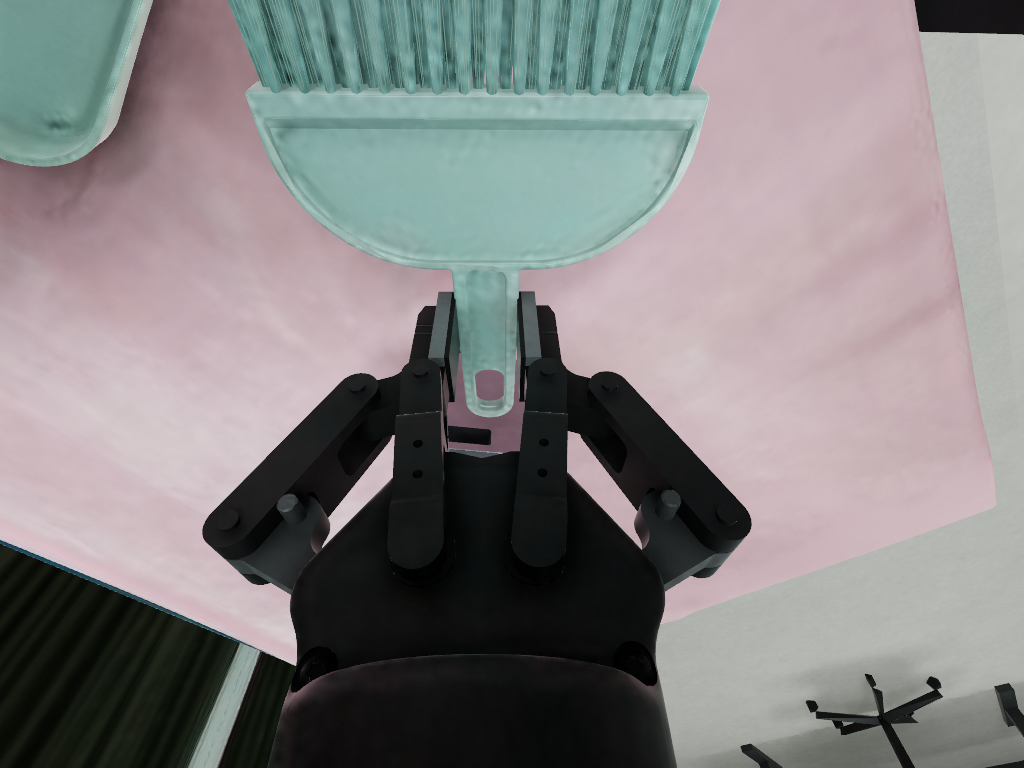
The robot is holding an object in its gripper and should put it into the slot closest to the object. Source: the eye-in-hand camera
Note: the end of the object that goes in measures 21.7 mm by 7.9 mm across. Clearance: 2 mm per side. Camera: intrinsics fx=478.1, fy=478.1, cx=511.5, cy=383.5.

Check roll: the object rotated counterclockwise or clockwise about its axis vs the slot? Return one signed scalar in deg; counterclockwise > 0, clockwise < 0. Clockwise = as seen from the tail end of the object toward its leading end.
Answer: 0
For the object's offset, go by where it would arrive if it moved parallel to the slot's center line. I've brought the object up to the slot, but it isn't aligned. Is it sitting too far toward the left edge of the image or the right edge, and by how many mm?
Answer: The right edge, 9.9 mm
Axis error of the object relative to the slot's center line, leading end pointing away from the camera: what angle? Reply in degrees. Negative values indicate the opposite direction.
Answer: 9
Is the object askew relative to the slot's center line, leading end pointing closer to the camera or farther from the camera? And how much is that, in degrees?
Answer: 9° farther
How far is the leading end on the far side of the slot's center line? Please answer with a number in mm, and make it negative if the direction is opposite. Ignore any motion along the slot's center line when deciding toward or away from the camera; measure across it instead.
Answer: -10.9
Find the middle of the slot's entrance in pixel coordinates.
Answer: x=466, y=435
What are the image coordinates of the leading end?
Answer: x=490, y=411
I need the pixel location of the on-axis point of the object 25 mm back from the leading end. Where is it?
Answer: x=489, y=373
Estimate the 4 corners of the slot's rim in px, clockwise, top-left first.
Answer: x=442, y=425, x=491, y=429, x=491, y=445, x=440, y=440
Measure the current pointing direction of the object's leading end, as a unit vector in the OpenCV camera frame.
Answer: [-0.01, 0.69, 0.72]
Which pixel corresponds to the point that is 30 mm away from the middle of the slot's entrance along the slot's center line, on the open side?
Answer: x=472, y=389
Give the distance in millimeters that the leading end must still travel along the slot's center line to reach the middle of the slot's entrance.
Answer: 27.1 mm
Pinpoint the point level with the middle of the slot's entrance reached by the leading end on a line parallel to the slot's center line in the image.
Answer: x=483, y=452
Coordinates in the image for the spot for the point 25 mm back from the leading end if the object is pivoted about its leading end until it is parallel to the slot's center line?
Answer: x=497, y=368
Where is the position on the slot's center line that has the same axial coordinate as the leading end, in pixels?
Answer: x=471, y=394
